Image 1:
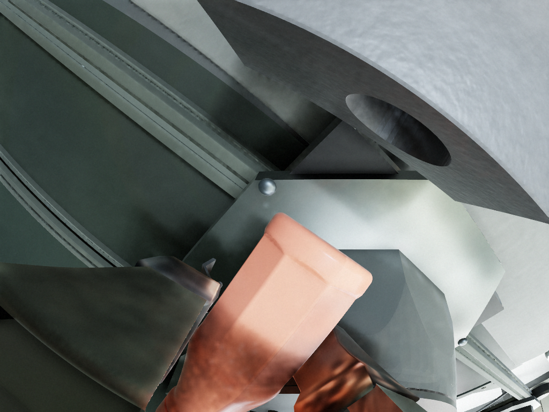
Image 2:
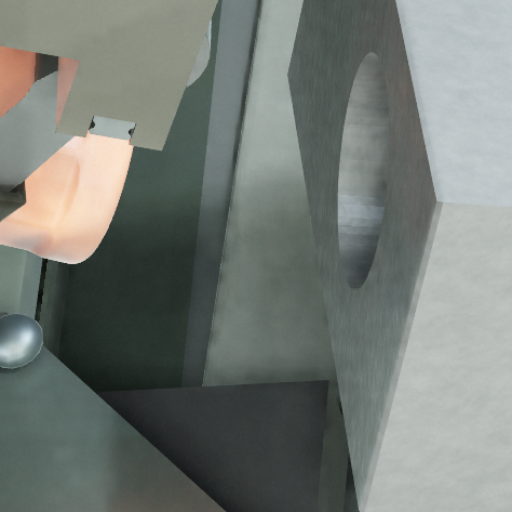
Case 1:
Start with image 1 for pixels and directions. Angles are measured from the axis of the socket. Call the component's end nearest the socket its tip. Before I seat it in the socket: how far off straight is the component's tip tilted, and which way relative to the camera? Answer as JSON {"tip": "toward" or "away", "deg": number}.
{"tip": "away", "deg": 10}
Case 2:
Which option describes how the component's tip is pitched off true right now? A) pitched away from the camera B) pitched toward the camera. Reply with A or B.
A
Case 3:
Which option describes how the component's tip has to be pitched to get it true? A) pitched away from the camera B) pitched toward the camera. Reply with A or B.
B
